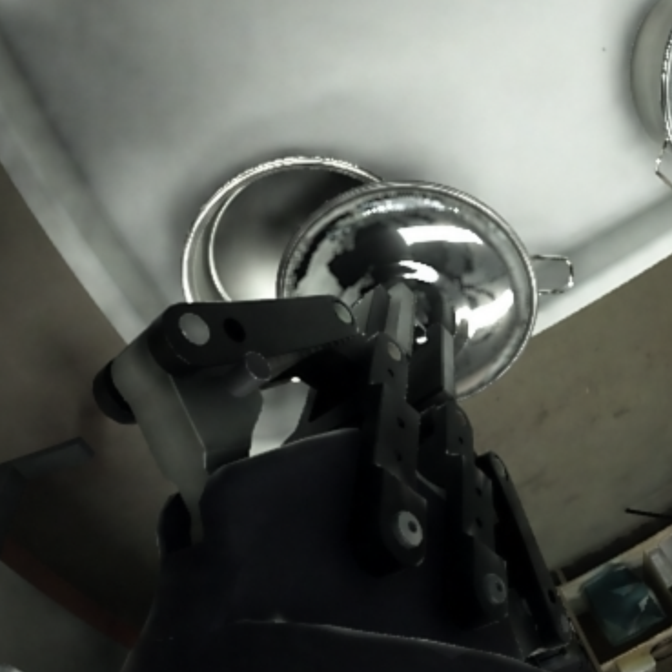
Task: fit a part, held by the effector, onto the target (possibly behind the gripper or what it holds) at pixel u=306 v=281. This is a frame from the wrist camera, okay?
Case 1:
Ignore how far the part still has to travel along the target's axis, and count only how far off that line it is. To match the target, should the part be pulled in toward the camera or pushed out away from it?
Pulled in
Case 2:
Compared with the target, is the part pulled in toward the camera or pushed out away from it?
Pushed out
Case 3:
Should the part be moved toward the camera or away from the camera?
toward the camera
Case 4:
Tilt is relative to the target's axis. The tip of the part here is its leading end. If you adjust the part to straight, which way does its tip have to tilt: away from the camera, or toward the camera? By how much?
Toward the camera, 4 degrees
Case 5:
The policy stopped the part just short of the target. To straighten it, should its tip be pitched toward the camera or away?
Its tip should be pitched toward the camera.
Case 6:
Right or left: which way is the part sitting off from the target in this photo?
right
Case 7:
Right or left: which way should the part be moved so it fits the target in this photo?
left
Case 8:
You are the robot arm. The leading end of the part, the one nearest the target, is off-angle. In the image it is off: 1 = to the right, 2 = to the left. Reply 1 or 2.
1
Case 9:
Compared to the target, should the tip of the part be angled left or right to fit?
Left.
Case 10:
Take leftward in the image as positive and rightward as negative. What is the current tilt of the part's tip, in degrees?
-15°
